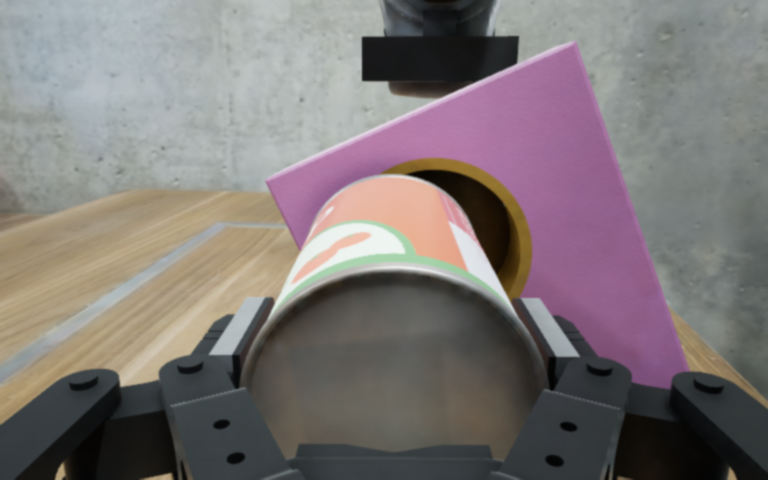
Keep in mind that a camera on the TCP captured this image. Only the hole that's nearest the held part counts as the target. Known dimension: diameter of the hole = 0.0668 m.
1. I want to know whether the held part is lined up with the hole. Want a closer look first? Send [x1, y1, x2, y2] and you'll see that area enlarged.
[210, 50, 640, 480]
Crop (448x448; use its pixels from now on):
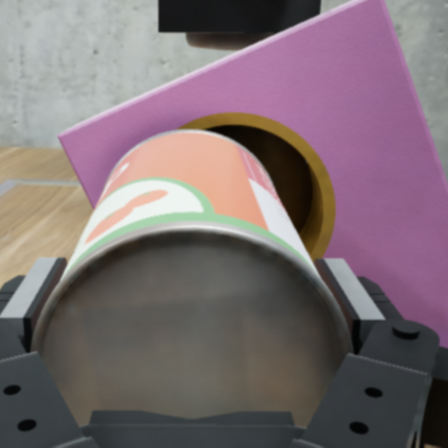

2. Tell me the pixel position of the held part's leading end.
(188,217)

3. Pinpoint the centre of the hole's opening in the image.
(232,213)

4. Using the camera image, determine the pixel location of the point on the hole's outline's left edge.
(143,204)

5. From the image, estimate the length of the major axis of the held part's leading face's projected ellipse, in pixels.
179

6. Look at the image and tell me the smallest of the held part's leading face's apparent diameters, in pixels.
169

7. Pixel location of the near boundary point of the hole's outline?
(242,125)

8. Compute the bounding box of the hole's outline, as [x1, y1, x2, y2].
[143, 124, 322, 295]

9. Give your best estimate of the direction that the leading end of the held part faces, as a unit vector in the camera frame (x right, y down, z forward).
[0.01, -0.29, 0.96]

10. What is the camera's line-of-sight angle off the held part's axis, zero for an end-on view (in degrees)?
18.8

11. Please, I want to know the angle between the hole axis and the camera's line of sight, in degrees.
16.8

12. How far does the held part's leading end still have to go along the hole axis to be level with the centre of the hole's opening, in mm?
5.2 mm

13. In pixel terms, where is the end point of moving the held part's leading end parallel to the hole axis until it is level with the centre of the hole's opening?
(189,213)

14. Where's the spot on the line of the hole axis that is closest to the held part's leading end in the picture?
(232,217)

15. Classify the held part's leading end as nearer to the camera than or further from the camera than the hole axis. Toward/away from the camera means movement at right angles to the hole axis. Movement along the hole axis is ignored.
Further

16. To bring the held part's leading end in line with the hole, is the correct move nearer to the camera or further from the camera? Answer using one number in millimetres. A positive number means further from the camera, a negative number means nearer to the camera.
-1.7

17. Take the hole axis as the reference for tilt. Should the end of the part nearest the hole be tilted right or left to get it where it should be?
right

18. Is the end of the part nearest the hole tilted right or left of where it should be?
left

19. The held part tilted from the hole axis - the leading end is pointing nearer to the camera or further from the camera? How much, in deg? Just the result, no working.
1.2° nearer
